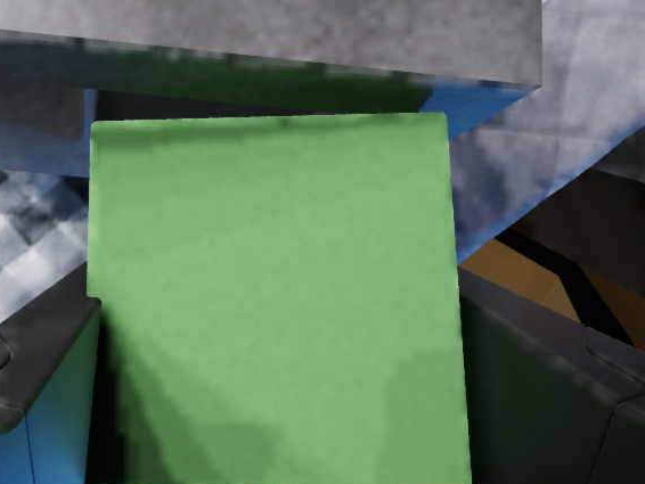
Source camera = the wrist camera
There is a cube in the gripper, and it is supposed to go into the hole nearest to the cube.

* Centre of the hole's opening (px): (209, 144)
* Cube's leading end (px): (262, 158)
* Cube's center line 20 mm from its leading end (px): (265, 271)
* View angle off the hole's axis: 75°
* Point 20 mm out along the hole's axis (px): (201, 246)
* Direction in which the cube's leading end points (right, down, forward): [-0.01, -0.99, 0.16]
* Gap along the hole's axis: 4 mm
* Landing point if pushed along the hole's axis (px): (264, 134)
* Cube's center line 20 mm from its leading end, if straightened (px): (255, 270)
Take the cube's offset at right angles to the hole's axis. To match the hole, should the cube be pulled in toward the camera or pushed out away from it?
Pushed out
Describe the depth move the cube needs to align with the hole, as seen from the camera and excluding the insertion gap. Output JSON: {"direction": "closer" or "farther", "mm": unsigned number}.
{"direction": "farther", "mm": 10}
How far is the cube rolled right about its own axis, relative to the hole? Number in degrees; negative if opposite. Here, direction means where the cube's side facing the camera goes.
-8
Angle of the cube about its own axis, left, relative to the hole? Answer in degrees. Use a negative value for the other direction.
8
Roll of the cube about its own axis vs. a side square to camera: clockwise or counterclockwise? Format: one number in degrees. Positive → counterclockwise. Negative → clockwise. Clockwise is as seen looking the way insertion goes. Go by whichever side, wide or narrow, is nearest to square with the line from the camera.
-1
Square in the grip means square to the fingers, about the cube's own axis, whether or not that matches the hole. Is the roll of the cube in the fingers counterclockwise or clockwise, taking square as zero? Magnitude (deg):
6° counterclockwise
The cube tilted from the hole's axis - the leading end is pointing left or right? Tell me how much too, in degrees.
5° left
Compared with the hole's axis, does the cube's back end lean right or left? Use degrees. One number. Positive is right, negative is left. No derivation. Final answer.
5
